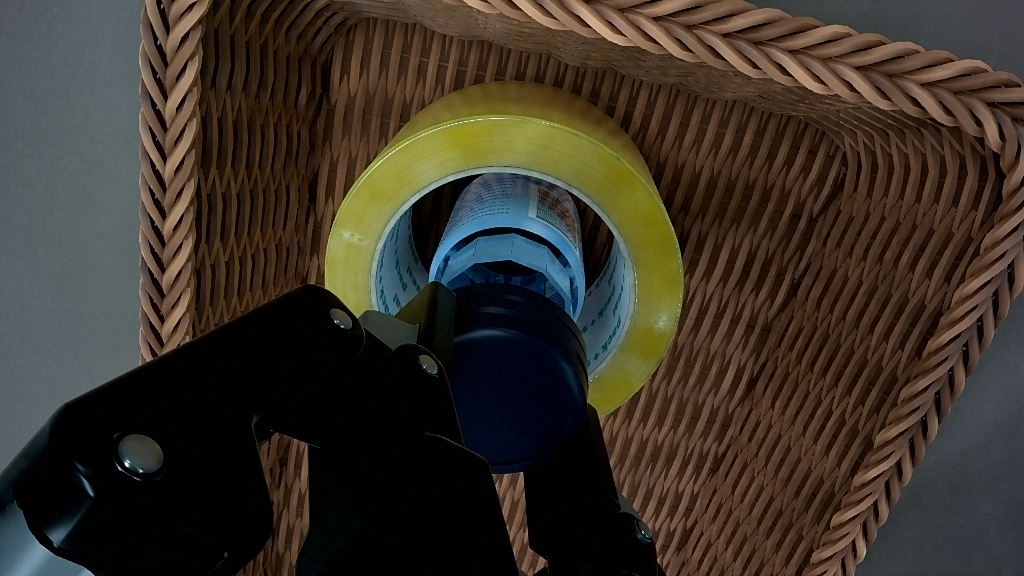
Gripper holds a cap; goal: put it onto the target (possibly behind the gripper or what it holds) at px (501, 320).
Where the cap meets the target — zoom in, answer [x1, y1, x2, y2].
[360, 220, 680, 540]
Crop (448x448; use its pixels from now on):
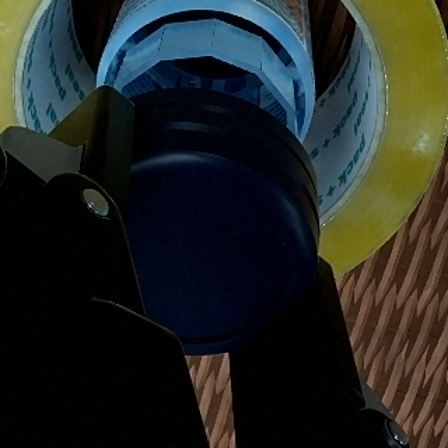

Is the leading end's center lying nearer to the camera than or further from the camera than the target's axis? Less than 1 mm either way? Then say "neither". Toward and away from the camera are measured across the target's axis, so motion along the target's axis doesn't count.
neither

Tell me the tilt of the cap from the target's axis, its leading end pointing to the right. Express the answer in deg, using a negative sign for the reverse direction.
0

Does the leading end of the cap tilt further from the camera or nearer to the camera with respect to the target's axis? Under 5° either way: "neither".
nearer

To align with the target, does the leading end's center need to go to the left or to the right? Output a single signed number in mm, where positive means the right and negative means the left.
-0.3

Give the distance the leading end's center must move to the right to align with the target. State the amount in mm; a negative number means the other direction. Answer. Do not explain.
-0.3

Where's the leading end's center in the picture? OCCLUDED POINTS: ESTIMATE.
(192, 191)

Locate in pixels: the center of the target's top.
(198, 141)

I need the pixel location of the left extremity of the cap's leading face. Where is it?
(68, 172)

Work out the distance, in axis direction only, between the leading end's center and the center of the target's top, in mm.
19.2

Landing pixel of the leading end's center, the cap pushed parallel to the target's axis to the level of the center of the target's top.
(199, 142)

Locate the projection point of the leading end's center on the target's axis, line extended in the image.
(190, 190)
